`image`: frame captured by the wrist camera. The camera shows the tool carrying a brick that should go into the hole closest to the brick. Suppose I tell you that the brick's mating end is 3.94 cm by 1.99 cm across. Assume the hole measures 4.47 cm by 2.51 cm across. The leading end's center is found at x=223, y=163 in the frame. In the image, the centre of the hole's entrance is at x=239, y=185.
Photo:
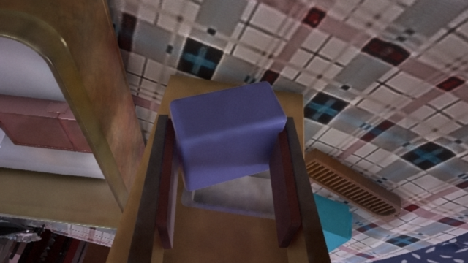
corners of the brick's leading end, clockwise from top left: x=176, y=155, x=255, y=136, x=271, y=170, x=186, y=193
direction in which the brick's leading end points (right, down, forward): [-0.07, 0.56, 0.82]
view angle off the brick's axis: 29.0°
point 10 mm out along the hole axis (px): x=242, y=175
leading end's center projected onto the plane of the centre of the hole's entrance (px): x=221, y=182
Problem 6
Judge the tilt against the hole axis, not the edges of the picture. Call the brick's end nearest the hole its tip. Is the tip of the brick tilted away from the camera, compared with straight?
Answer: Yes
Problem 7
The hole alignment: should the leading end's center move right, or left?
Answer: right
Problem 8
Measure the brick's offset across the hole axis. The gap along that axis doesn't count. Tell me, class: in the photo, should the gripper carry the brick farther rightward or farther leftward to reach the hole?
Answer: It should carry it farther rightward.
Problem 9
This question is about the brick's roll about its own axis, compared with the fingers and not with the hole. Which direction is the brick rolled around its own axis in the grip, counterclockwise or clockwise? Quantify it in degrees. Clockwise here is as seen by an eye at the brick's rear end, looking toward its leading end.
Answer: counterclockwise, 16.9°
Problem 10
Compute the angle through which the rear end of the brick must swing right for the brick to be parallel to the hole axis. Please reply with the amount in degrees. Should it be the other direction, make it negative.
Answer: +0.5
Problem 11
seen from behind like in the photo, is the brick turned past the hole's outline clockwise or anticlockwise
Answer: anticlockwise
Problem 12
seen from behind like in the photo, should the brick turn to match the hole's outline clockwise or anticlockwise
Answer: clockwise
